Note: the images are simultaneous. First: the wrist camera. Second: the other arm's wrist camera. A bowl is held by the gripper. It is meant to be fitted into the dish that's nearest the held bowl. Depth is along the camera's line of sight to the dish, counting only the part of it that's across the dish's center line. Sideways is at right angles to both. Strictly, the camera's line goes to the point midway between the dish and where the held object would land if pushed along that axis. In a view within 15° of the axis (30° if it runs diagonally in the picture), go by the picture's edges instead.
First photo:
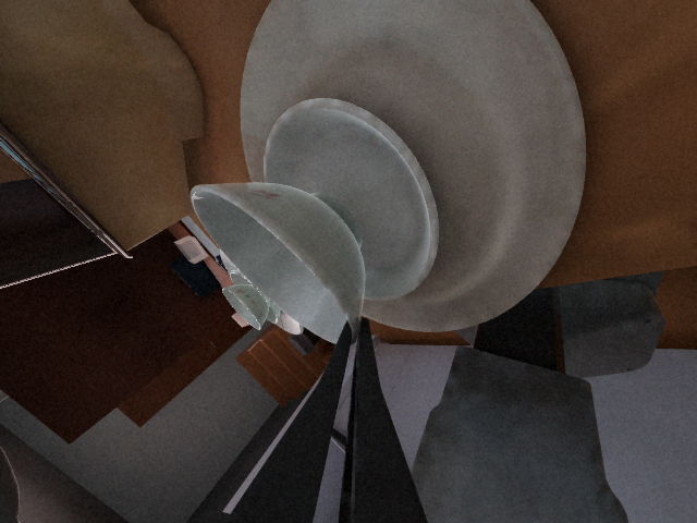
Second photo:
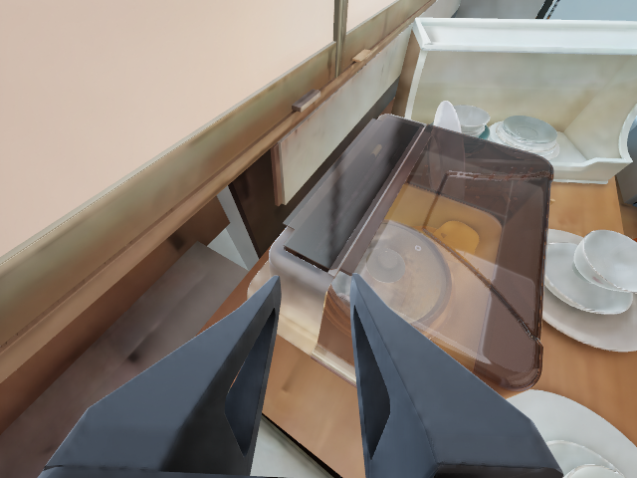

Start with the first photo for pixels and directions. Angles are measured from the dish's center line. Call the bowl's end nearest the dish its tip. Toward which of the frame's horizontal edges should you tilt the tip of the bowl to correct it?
Toward the bottom edge
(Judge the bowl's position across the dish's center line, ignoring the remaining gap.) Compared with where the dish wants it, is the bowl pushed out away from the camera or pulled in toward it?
Pulled in
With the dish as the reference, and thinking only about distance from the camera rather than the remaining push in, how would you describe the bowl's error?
Closer to the camera than the target
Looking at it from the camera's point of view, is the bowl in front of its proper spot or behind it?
front
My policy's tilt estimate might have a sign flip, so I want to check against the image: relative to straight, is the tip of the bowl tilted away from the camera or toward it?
The tip is tilted toward the camera.
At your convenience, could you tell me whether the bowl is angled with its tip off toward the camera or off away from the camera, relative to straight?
Toward
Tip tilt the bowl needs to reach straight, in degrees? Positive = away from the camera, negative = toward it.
+6°
